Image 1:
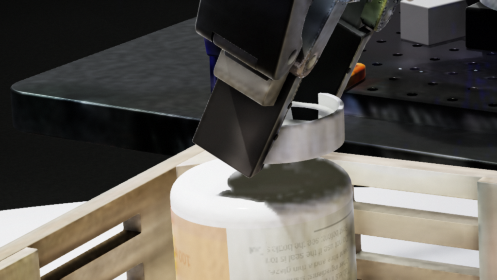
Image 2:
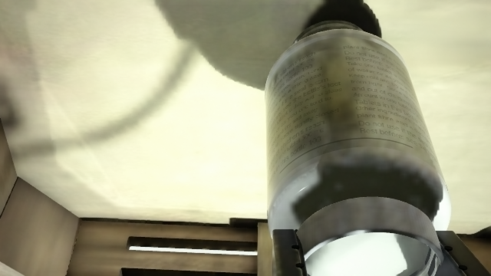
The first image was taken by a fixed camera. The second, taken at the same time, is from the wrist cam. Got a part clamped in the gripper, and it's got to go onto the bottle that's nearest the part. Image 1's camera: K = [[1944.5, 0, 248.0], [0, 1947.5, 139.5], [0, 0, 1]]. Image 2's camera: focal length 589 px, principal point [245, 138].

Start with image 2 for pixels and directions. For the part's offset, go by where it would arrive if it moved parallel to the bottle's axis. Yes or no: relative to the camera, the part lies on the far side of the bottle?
No

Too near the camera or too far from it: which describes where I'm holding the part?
Too near the camera.

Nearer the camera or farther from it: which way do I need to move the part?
Farther from it.
